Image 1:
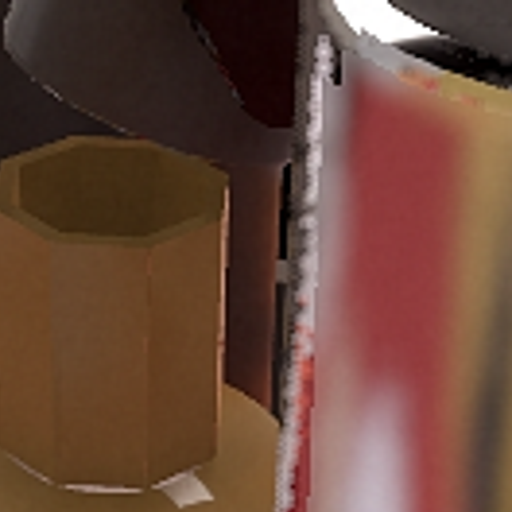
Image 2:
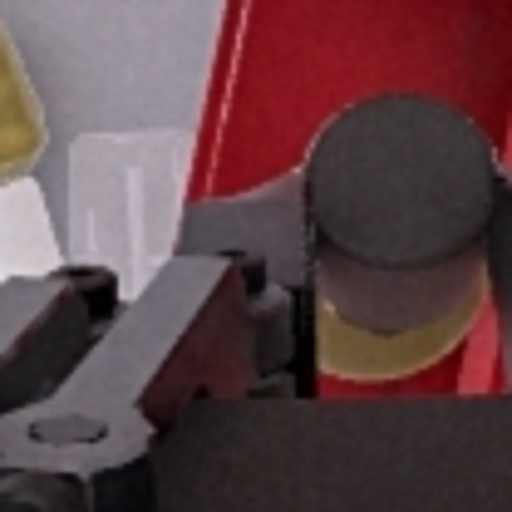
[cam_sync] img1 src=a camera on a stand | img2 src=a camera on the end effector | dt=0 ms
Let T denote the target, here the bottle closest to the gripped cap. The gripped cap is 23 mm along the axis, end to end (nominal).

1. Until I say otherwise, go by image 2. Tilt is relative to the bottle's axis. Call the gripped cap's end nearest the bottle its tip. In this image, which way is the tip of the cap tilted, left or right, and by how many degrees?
Right, 2 degrees

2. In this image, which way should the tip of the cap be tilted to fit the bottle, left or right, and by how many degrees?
Left, 2 degrees

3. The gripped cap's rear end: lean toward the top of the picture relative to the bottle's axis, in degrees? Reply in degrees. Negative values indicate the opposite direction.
+22

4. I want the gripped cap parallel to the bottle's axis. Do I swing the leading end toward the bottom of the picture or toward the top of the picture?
Up

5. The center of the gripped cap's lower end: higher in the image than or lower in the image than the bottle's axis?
Higher

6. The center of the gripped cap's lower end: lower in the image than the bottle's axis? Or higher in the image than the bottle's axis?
Higher

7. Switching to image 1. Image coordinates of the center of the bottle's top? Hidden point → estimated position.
[108, 189]

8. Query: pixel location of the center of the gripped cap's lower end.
[150, 101]

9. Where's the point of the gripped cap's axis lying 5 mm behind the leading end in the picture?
[175, 33]

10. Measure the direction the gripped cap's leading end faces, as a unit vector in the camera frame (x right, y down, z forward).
[-0.38, 0.82, 0.43]

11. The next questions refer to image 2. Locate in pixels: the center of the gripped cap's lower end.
[395, 249]

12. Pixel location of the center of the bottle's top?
[386, 269]

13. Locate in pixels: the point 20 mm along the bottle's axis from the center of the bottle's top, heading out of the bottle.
[399, 276]

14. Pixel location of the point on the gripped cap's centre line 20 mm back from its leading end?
[400, 187]

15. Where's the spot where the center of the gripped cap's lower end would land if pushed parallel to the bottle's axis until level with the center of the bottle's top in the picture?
[390, 247]

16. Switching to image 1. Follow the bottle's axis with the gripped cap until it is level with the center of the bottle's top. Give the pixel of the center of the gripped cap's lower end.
[148, 188]
